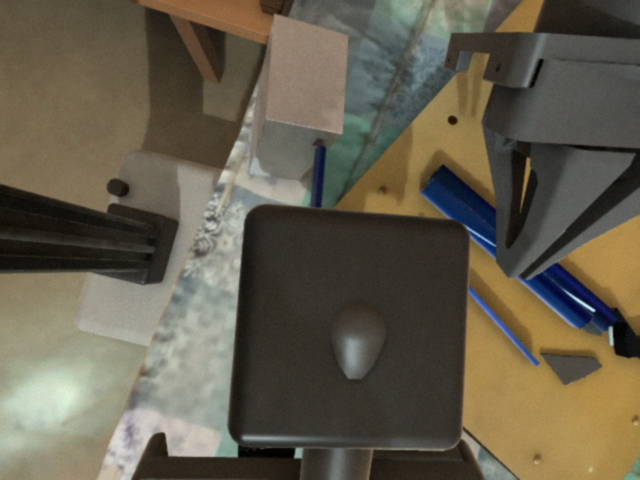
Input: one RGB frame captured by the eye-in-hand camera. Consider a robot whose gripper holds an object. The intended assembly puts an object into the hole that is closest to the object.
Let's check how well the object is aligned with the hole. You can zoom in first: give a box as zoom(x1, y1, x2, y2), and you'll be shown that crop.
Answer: zoom(260, 130, 360, 230)
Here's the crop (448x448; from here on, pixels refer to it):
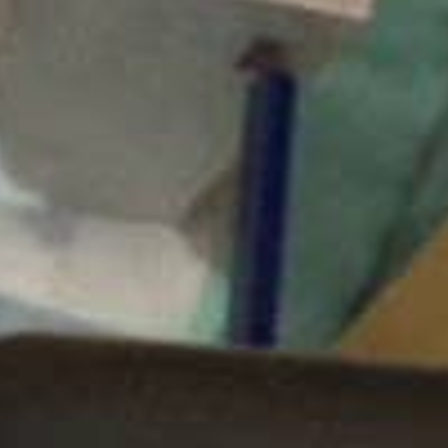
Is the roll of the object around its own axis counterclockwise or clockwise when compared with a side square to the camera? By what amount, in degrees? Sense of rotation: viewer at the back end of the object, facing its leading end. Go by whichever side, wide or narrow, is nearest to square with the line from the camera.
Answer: Can't tell exactly from this view: somewhere between 28 degrees clockwise and 3 degrees counterclockwise. I'd look again from closer, or from another side.
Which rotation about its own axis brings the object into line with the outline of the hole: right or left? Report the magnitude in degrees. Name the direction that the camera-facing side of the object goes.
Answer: Hard to tell from this view: somewhere between 24 degrees left and 7 degrees right. I'd look again from closer, or from another side.
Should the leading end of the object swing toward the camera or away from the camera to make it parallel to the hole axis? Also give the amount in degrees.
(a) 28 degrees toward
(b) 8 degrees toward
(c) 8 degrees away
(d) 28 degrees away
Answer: c
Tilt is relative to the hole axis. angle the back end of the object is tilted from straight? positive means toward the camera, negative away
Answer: -8°
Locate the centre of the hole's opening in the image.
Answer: [270, 57]
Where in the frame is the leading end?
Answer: [271, 78]
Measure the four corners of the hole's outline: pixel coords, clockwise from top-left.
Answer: [256, 35], [311, 45], [283, 77], [231, 68]
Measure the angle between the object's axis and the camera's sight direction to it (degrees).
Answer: 77
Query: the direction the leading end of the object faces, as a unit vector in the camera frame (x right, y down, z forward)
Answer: [0.08, -1.00, -0.05]
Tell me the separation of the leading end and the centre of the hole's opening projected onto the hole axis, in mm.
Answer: 1.9
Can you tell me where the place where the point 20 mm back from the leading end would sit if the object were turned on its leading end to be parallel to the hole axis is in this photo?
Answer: [261, 230]
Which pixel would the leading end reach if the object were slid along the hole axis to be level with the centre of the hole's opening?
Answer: [272, 63]
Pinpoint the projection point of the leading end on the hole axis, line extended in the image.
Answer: [269, 72]
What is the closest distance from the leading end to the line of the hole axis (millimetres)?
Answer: 2.0
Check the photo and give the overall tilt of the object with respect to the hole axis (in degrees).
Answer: 8
